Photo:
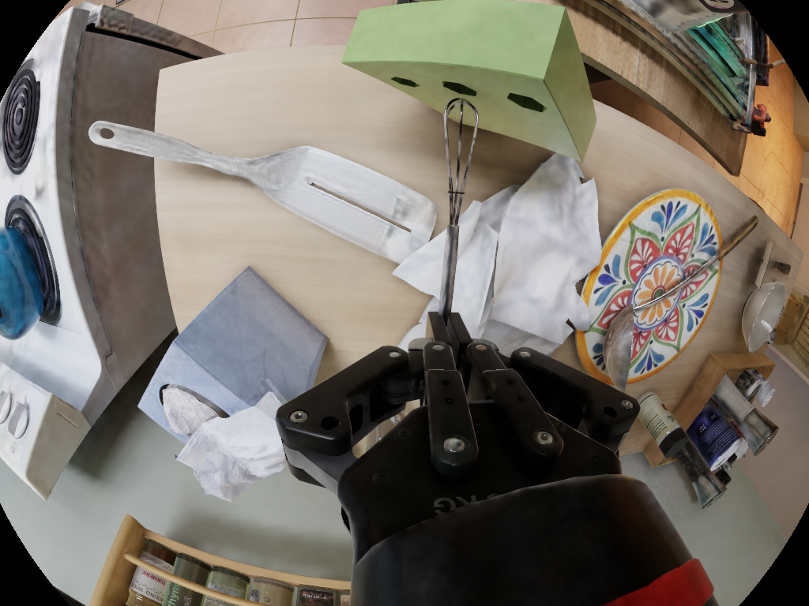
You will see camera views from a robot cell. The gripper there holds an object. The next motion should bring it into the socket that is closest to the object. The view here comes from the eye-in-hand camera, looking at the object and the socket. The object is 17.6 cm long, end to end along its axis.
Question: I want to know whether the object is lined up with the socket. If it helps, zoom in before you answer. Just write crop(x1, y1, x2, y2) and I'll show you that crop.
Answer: crop(360, 70, 530, 240)
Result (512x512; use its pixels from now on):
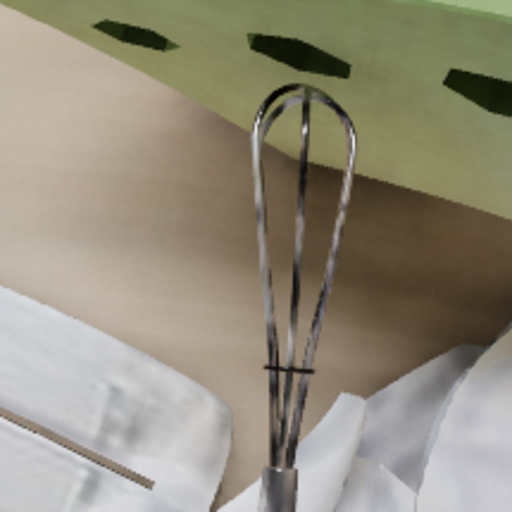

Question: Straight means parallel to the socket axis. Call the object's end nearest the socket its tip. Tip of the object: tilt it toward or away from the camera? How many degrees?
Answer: Toward, 4°

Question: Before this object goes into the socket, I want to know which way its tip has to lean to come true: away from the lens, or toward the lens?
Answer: Toward the lens

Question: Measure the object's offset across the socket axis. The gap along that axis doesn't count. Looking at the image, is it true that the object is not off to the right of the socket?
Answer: No

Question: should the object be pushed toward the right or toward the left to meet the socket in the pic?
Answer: toward the left

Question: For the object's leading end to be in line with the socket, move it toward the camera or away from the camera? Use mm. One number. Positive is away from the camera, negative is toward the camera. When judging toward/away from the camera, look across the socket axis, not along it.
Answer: +2

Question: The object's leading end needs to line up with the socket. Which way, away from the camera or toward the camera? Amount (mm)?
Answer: Away, 2 mm
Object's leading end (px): (307, 84)
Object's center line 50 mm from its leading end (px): (288, 381)
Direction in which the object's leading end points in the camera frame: [0.06, -0.93, -0.36]
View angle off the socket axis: 75°
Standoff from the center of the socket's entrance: 5 mm
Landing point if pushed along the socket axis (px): (316, 58)
